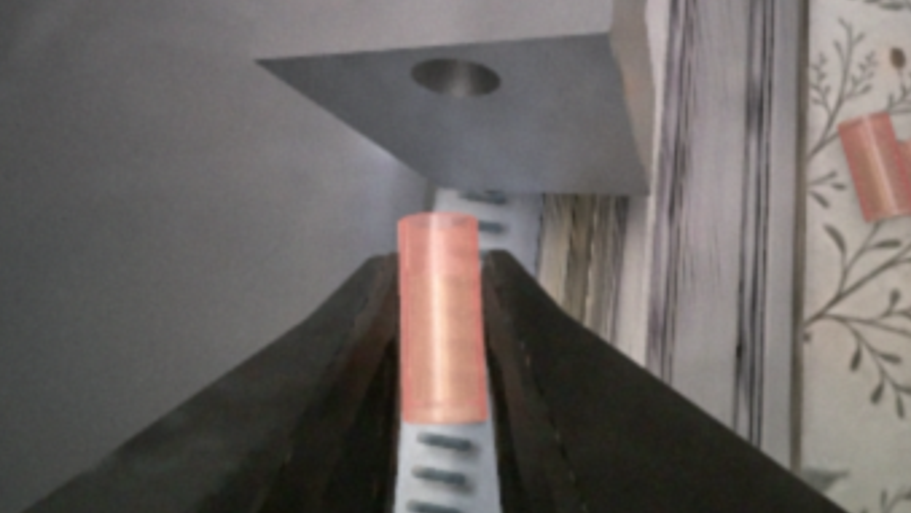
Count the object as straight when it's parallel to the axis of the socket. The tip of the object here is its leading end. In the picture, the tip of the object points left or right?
left
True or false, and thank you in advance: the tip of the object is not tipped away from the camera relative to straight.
False
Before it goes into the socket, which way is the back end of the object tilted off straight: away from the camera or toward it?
The back end is tilted 3.5° toward the camera.
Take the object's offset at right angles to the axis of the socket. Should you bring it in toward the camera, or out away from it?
Out away from it
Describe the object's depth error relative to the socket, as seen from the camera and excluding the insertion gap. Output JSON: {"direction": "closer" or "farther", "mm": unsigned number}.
{"direction": "closer", "mm": 2.2}
